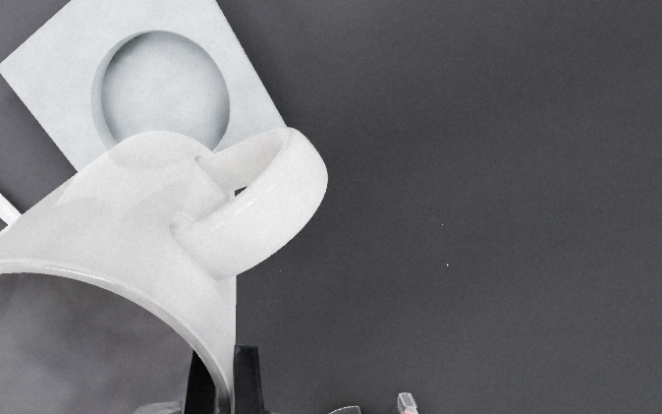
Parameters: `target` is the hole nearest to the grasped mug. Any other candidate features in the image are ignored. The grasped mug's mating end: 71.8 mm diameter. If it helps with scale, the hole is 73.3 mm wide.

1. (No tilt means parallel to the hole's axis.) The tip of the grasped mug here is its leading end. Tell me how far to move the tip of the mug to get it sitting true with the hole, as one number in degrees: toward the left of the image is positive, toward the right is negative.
3°
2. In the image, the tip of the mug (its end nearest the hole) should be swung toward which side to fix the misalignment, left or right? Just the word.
left
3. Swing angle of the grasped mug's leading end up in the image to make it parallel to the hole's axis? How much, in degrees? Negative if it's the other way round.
-5
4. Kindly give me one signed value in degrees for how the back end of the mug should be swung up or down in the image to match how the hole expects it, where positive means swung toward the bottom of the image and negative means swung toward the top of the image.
-5°
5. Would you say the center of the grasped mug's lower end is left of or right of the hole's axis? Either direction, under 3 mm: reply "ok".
right
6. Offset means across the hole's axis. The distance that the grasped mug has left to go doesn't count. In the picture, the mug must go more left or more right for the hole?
More left
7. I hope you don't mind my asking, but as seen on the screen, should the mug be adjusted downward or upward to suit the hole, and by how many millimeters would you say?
Upward, 38 mm
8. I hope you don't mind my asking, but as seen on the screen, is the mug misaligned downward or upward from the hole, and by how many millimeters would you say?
Downward, 38 mm
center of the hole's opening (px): (159, 109)
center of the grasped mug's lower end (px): (166, 199)
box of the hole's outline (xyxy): [90, 30, 229, 178]
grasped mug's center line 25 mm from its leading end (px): (154, 222)
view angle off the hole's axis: 13°
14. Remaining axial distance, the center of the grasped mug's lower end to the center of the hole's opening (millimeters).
Can't tell exactly when looking along the axis: roughly 29 to 55 mm. A side view would settle it.
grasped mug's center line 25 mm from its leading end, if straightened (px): (157, 218)
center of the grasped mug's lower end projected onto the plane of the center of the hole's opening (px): (175, 180)
